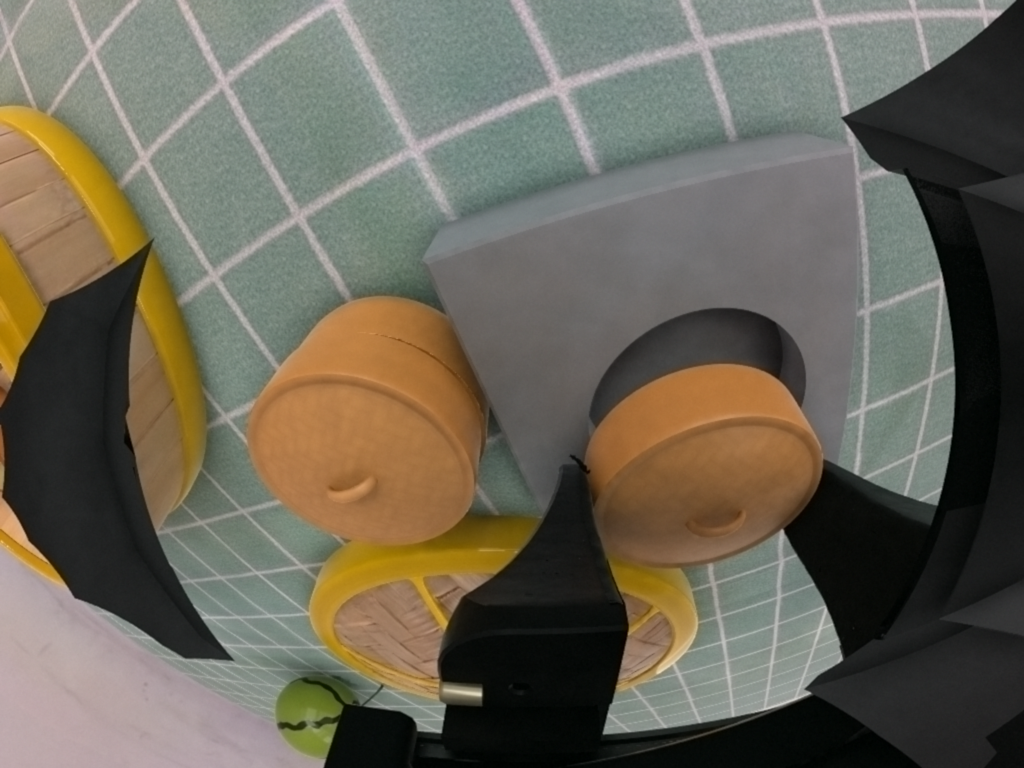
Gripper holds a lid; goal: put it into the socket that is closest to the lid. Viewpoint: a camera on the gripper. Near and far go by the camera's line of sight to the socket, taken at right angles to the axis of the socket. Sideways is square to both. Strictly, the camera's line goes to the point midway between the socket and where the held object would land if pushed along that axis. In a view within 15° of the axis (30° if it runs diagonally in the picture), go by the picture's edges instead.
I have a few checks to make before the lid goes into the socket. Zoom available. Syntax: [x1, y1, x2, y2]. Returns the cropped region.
[460, 150, 930, 620]
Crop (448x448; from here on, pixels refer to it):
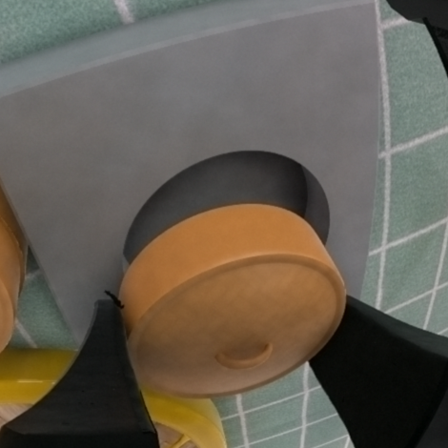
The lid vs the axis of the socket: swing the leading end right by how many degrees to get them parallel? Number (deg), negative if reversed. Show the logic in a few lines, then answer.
Leading end at (224, 291)
20 mm back along its center line: (242, 347)
If it were straight, that would be at (243, 344)
The difference has a component of 2.5 px left
At about 3.87 px/mm, that's 2.5 / 3.87 = 0.6 mm
Its back end leans asin(0.6 / 20) = 2° that way, so its leading end points right
=> -2
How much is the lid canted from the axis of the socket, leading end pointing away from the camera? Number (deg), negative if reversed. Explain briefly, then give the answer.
Leading end at (224, 291)
20 mm back along its center line: (242, 347)
If it were straight, that would be at (243, 344)
The difference has a component of 2.5 px away from the camera
At about 2.2 px/mm, that's 2.5 / 2.2 = 1.1 mm
Its back end leans asin(1.1 / 20) = 3° that way, so its leading end points toward the camera
=> -3
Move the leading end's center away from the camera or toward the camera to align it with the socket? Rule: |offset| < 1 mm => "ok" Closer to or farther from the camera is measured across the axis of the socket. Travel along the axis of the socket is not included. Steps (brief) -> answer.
Leading end at (224, 291), socket at (232, 251)
Gap along the axis ≈ 5.1 mm
Pushed straight in, it lands at (219, 279)
Its miss has a component of 20.0 px away from the camera
Scale that way ≈ 2.46 px/mm
Offset = 20.0 / 2.46 = 8.1 mm
=> toward
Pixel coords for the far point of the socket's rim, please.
(256, 316)
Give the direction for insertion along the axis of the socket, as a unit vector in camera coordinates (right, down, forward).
[0.02, -0.57, 0.82]
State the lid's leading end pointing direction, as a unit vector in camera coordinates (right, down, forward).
[0.02, -0.62, 0.78]
